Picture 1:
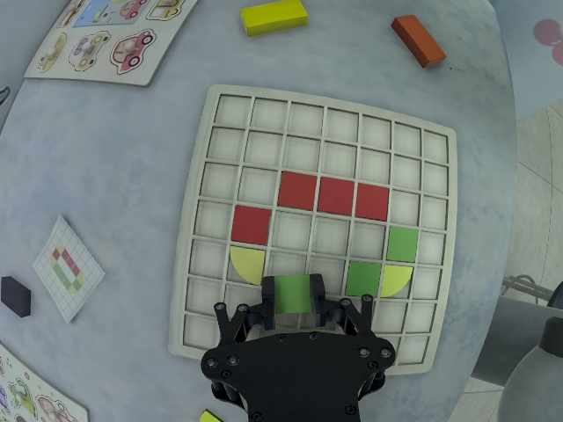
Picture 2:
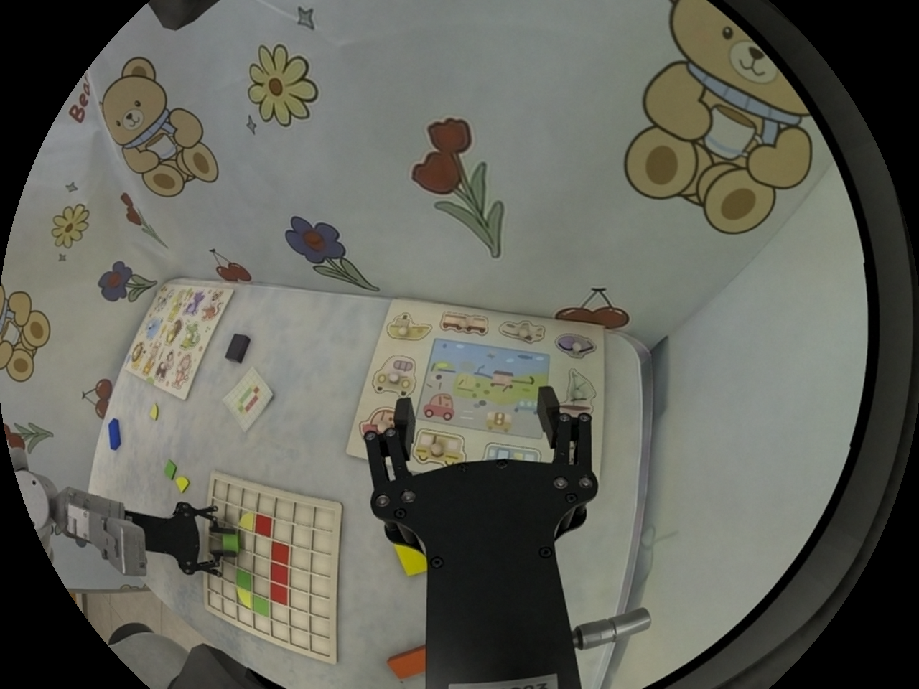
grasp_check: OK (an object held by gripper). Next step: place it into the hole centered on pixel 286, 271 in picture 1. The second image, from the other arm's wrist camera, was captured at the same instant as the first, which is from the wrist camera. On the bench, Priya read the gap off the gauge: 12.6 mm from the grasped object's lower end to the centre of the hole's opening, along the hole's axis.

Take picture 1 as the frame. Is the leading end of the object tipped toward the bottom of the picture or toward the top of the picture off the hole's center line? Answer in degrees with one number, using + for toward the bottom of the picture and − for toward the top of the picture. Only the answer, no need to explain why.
6.1

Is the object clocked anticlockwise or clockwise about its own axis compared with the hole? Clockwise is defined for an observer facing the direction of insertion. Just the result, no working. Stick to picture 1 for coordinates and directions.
anticlockwise

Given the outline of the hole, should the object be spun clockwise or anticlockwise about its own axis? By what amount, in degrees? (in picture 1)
10.6° clockwise

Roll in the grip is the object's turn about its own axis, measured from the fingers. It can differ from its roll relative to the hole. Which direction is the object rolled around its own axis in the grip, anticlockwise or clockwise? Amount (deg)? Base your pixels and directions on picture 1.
0.1° anticlockwise

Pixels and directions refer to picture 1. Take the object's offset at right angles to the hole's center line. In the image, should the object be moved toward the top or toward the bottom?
Top

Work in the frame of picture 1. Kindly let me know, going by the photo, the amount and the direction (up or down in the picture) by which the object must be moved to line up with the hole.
Up, 13.9 mm
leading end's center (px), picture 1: [292, 293]
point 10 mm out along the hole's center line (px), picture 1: [287, 273]
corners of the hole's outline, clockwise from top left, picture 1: [270, 250], [307, 255], [302, 291], [265, 286]
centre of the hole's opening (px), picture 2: [245, 540]
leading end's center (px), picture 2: [231, 541]
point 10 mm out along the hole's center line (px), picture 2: [240, 540]
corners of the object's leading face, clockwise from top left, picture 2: [223, 531], [238, 533], [239, 552], [225, 549]
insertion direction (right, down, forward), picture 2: [0.06, 0.45, 0.89]
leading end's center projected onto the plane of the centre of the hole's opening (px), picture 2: [237, 541]
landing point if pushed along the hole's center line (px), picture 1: [291, 290]

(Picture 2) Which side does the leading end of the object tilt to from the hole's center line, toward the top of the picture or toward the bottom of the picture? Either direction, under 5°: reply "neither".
neither
